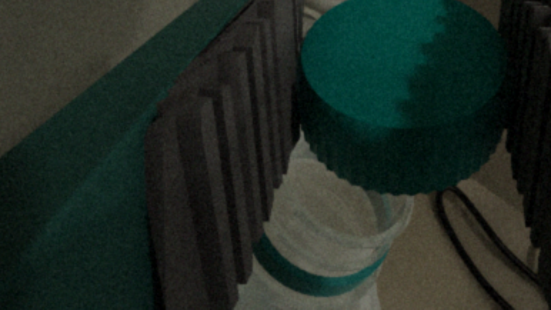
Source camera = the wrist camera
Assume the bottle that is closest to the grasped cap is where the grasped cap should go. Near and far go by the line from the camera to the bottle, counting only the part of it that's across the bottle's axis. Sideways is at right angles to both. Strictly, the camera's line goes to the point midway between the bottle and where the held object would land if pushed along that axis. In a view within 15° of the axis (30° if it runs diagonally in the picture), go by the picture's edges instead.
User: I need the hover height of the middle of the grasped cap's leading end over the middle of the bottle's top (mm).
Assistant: 22 mm

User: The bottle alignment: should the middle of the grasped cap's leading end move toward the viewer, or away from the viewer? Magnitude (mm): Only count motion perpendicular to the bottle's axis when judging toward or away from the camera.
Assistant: away, 3 mm

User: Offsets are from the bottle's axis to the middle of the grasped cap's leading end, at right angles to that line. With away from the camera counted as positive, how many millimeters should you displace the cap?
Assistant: 3 mm

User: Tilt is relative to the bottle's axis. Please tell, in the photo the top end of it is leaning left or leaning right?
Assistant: left

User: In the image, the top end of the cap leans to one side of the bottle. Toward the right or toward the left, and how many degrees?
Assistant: Toward the left, 22°

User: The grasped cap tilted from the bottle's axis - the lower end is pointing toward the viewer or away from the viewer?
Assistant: away

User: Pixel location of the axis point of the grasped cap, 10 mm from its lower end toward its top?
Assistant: [404, 57]

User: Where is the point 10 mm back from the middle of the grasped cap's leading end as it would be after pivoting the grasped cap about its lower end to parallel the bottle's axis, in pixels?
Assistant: [434, 60]

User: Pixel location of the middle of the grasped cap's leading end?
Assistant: [402, 104]

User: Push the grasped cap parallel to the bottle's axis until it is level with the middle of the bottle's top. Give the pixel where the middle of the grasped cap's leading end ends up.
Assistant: [344, 184]

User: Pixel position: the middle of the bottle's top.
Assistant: [350, 171]

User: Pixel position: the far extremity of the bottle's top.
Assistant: [380, 129]
